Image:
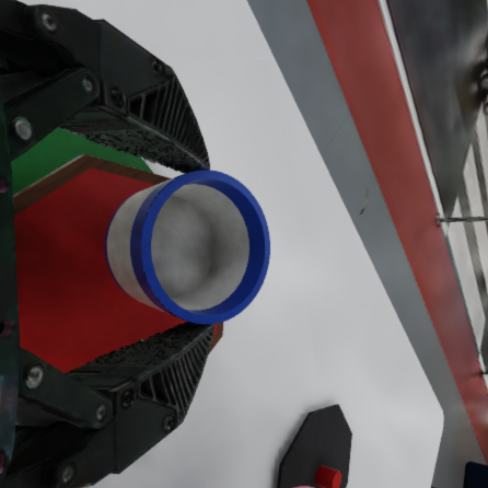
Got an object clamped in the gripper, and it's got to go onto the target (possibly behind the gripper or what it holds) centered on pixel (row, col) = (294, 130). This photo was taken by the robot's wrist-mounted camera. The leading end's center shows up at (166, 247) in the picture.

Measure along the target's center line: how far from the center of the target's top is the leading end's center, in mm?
28 mm
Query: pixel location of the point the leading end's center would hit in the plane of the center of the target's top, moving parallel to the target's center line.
(132, 246)
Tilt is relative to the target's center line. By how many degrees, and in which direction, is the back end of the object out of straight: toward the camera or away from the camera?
4°, toward the camera
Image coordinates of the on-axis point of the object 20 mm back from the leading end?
(191, 247)
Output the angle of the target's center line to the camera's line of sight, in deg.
33
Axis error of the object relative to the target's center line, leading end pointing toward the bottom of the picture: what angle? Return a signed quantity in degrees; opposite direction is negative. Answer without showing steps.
0
